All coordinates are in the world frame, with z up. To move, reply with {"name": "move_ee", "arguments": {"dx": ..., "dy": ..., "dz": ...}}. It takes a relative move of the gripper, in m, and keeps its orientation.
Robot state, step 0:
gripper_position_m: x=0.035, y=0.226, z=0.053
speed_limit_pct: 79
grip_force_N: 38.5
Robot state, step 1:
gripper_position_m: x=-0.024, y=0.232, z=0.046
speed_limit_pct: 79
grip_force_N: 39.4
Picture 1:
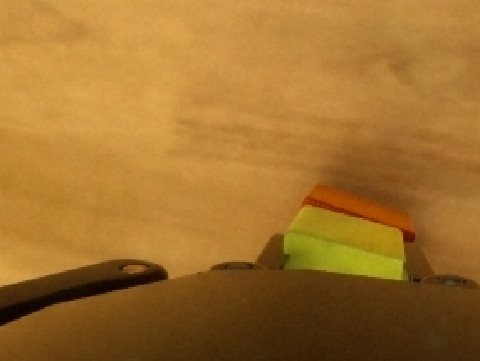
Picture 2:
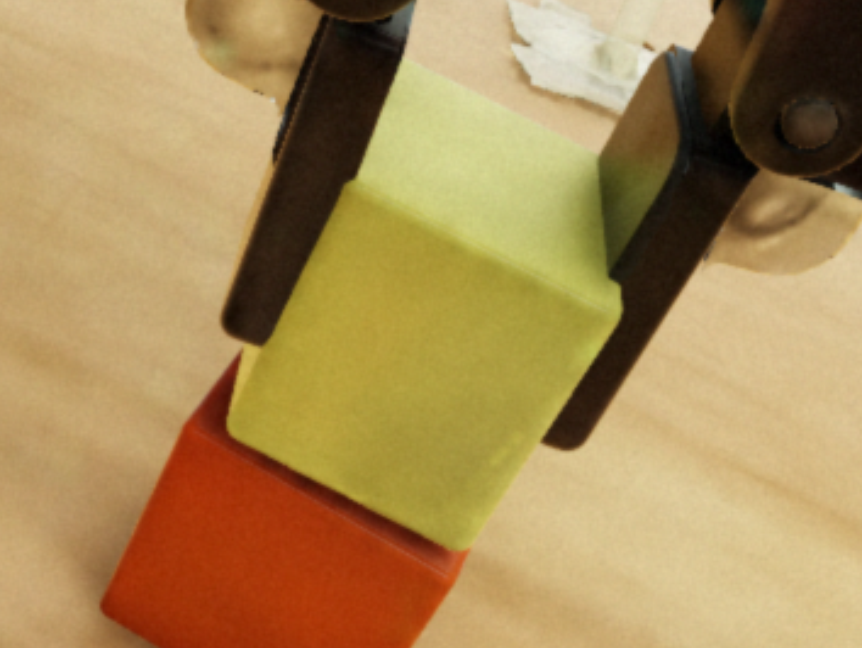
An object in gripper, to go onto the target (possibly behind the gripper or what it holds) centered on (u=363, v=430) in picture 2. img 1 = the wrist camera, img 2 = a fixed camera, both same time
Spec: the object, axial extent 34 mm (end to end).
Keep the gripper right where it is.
{"name": "move_ee", "arguments": {"dx": 0.000, "dy": 0.000, "dz": 0.000}}
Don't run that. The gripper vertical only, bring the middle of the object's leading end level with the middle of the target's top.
{"name": "move_ee", "arguments": {"dx": 0.000, "dy": 0.000, "dz": -0.001}}
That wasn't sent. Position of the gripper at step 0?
x=0.035, y=0.226, z=0.053
